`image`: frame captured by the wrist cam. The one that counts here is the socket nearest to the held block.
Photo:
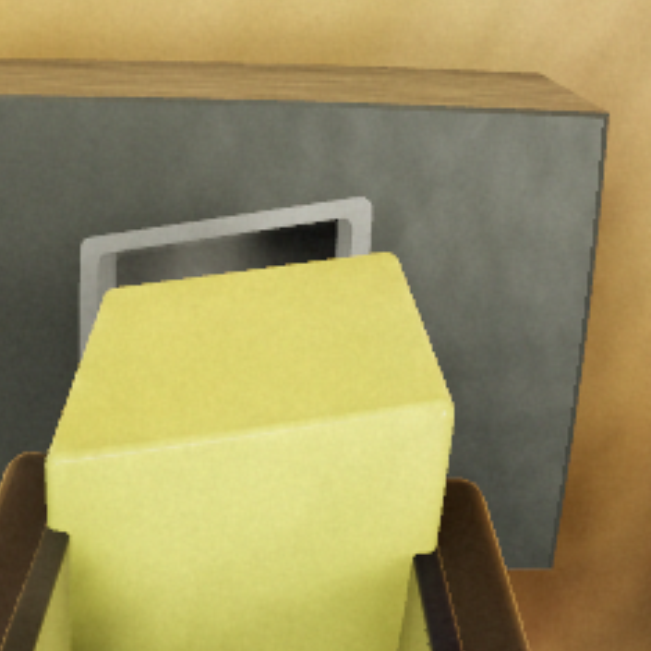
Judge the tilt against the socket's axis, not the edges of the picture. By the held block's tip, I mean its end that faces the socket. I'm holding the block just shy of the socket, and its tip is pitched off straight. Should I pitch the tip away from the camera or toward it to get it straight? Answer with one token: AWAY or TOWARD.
AWAY
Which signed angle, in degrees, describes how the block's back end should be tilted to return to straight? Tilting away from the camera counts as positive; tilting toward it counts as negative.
-3°
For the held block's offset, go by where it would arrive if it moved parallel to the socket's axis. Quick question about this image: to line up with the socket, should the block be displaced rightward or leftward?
It should be displaced leftward.
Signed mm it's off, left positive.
-3 mm
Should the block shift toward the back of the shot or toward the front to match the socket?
Toward the back
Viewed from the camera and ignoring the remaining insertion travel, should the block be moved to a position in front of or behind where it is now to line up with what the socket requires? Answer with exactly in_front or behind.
behind
